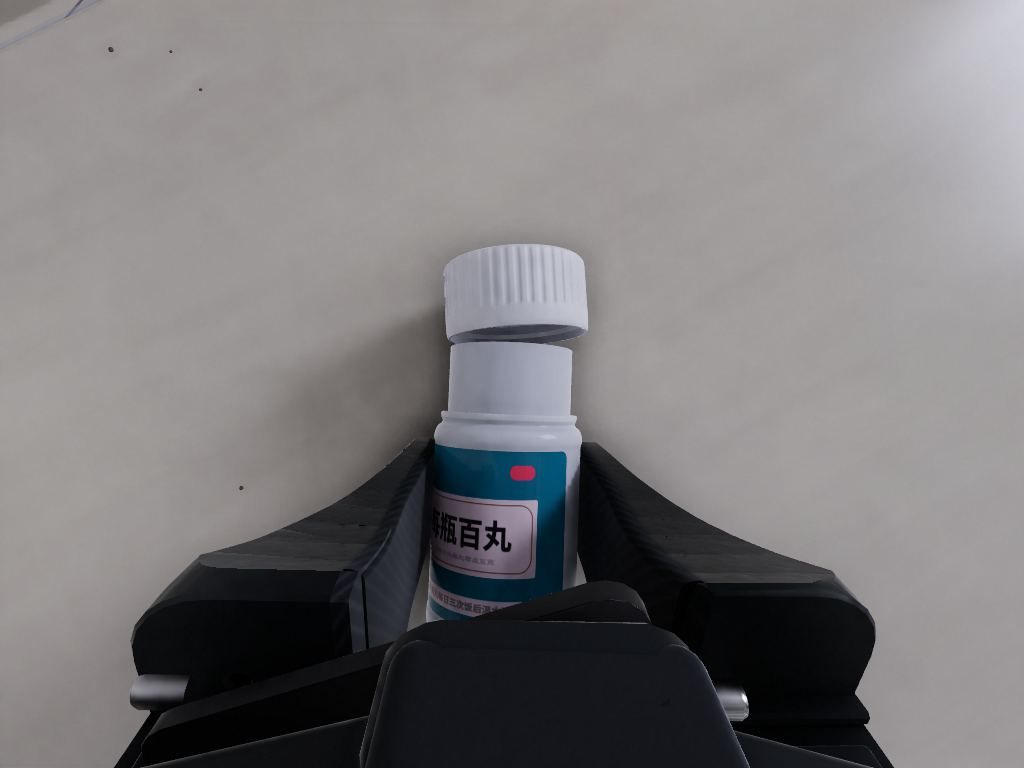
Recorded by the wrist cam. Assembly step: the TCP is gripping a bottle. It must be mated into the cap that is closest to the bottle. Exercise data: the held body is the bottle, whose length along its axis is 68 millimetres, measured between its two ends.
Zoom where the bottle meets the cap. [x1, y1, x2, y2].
[330, 210, 760, 640]
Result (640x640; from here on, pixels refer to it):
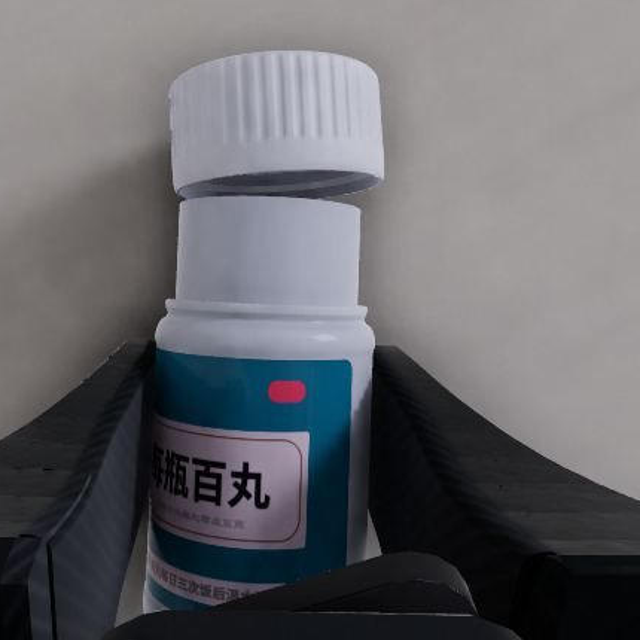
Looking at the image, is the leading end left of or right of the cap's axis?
left
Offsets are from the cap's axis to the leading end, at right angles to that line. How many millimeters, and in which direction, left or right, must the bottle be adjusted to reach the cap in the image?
1.7 mm, right
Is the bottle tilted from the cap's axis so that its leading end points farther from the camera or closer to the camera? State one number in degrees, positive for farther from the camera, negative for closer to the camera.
0
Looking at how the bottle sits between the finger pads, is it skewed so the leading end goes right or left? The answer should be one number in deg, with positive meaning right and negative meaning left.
0
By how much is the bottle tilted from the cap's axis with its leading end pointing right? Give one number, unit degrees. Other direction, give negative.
+5
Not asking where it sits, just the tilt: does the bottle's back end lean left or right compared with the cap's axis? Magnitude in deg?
left, 5°
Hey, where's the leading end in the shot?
(270, 208)
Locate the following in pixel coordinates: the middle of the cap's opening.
(279, 188)
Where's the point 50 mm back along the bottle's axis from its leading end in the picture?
(258, 507)
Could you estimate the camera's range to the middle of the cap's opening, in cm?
11.8 cm
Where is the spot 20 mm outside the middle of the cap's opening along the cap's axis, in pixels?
(285, 306)
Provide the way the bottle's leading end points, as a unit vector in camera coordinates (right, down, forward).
[0.04, -1.00, 0.04]
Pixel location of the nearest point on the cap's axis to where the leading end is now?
(280, 207)
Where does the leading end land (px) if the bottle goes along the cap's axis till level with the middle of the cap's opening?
(269, 189)
